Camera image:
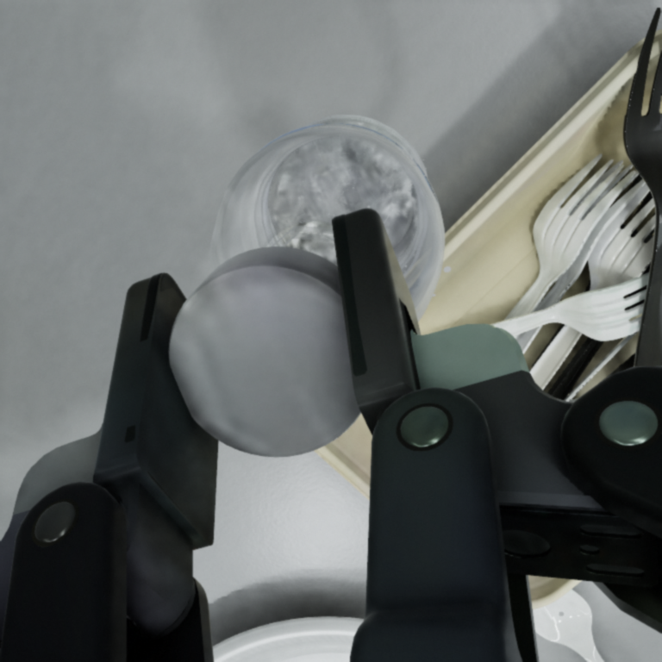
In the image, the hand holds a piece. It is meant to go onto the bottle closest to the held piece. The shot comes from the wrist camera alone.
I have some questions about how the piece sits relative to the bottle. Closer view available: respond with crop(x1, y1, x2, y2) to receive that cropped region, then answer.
crop(140, 130, 470, 460)
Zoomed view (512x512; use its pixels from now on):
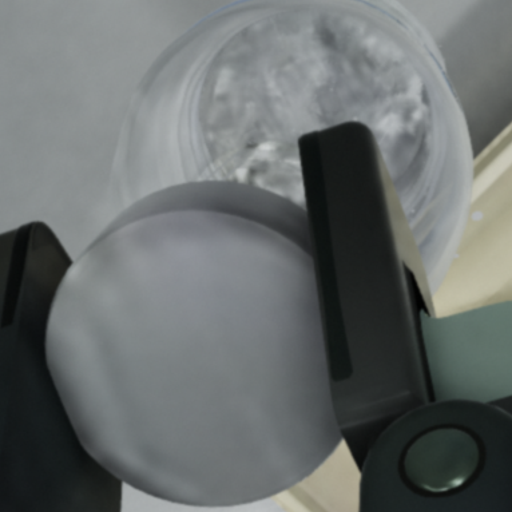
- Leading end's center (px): (220, 322)
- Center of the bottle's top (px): (266, 248)
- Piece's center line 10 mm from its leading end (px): (205, 359)
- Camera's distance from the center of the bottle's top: 14.5 cm
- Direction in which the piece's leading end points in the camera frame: [0.08, -0.32, 0.94]
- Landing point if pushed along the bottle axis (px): (251, 253)
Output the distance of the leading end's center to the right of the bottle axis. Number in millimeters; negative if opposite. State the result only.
-1.9
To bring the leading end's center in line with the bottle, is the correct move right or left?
Right
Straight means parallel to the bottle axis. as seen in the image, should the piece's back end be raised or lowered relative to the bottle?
it should be raised.
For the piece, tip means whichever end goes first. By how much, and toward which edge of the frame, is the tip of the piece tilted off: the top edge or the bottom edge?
3° toward the top edge
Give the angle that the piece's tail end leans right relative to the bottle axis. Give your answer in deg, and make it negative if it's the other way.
-1
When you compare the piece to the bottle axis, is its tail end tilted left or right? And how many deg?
1° left
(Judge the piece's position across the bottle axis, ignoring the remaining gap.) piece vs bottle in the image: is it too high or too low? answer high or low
low
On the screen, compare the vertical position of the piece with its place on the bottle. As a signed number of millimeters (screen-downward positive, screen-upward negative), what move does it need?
-0.6 mm
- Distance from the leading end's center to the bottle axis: 2.0 mm
